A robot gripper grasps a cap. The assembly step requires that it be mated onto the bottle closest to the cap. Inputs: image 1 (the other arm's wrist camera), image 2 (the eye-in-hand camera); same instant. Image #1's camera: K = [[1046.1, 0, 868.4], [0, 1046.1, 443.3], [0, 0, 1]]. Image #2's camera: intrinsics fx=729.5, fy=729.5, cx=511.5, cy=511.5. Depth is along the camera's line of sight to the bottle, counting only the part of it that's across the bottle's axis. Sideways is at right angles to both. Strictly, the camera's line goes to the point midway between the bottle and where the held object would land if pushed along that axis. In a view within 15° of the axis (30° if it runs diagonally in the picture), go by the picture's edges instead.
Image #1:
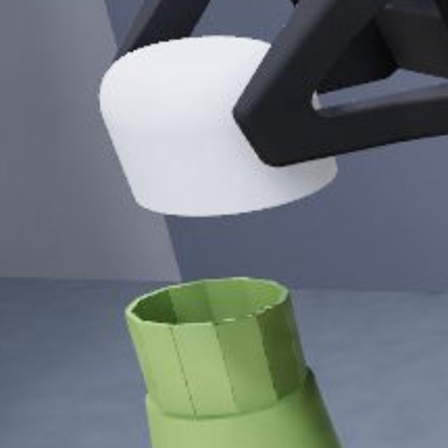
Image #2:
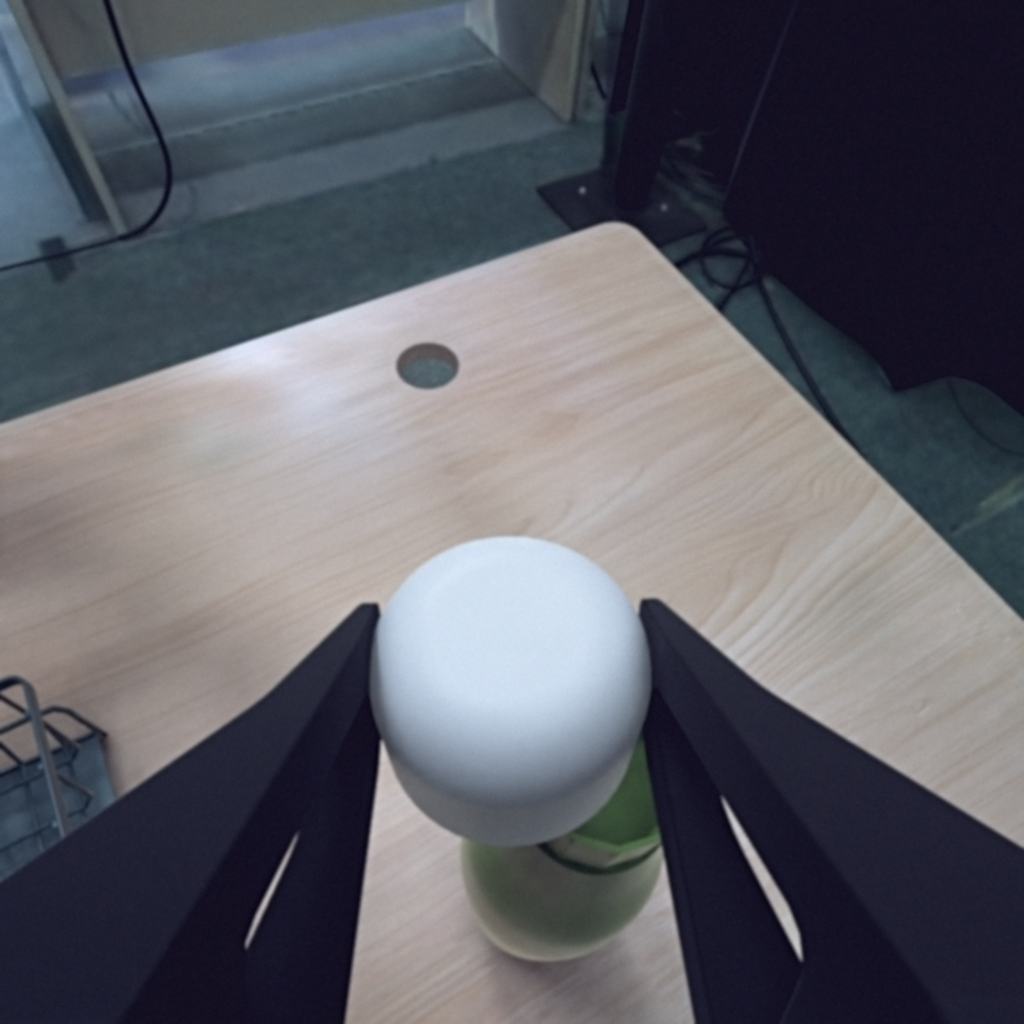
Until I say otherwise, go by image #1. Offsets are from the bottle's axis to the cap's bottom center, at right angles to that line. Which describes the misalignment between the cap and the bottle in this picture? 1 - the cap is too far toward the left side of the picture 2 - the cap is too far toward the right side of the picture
2
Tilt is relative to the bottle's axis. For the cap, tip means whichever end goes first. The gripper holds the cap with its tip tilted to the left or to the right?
The tip is tilted to the right.
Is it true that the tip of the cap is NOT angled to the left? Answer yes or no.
yes
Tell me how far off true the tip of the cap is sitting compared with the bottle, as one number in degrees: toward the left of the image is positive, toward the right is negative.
-5°
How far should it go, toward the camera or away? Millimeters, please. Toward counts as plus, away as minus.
-20 mm
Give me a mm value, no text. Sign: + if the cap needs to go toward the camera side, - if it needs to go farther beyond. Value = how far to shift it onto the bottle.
-20
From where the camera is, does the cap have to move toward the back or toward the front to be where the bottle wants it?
back
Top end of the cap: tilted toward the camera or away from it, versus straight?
Toward
